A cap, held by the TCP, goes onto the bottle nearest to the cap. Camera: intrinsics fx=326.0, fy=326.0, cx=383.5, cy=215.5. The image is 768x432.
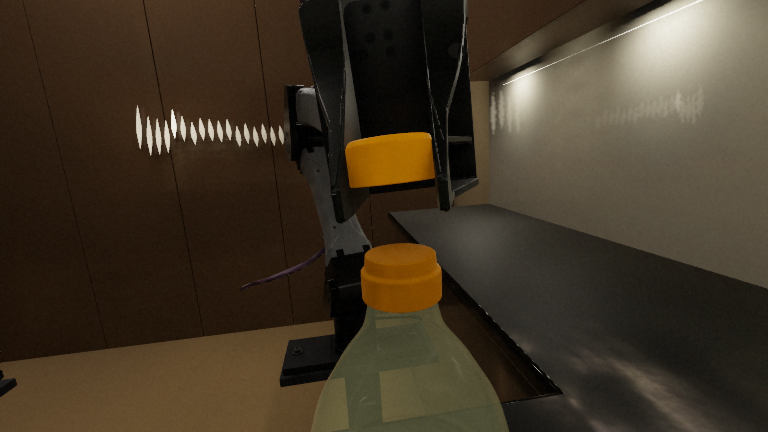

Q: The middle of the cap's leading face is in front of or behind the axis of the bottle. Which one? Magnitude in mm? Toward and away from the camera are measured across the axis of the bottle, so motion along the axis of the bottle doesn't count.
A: Behind, 3.3 mm
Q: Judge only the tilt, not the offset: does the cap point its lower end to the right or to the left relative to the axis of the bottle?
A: Right
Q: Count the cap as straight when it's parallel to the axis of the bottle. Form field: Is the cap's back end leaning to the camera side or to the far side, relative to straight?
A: The back end leans 3° to the far side.
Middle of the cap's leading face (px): [393, 182]
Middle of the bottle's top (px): [399, 252]
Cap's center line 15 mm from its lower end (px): [388, 141]
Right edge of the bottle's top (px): [435, 250]
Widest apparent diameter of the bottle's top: 71 px
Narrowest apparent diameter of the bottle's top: 21 px
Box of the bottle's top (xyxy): [364, 242, 435, 264]
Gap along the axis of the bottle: 26.4 mm
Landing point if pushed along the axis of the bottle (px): [397, 249]
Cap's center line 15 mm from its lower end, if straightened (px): [391, 141]
